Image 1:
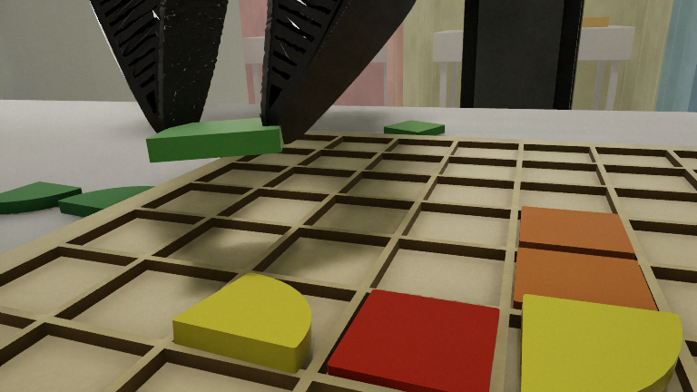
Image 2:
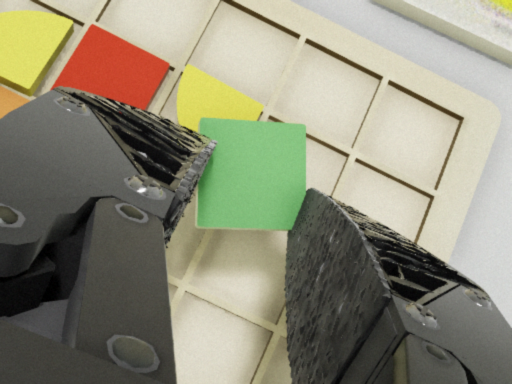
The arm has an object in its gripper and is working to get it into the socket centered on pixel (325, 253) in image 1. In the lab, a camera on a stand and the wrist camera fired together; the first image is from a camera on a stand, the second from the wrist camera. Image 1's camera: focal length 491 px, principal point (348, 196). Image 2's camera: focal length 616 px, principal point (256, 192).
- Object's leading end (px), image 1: (226, 147)
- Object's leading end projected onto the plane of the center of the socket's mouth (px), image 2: (232, 202)
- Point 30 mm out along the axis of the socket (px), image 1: (319, 140)

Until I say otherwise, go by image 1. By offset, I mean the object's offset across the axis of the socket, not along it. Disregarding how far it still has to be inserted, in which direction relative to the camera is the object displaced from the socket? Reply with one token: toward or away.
toward

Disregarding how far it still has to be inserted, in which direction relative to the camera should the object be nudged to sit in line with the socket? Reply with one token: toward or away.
away
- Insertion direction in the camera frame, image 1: [0.03, 0.94, 0.33]

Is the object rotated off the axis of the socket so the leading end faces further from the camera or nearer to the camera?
Nearer

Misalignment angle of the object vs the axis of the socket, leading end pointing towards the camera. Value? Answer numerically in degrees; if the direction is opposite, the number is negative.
4
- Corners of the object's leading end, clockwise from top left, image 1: (148, 163), (181, 142), (286, 134), (281, 152)

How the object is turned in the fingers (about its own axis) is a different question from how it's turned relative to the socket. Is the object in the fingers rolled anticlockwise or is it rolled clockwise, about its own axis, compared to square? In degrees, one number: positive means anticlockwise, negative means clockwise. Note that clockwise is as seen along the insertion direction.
23

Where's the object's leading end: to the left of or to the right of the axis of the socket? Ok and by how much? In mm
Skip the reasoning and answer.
21.7 mm left

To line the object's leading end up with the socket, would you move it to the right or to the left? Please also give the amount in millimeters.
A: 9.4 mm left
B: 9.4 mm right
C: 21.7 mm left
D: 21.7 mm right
D
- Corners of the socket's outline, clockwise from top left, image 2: (136, 153), (223, 195), (181, 281), (90, 238)
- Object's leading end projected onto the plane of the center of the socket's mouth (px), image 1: (240, 267)

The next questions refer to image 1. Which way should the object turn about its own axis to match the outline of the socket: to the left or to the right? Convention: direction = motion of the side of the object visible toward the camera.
Left
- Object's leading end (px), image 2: (249, 177)
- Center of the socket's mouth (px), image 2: (158, 216)
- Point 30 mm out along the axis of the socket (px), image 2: (161, 193)

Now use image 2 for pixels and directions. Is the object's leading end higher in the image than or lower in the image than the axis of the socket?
Higher

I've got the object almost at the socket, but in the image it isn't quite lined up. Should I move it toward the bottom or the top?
bottom
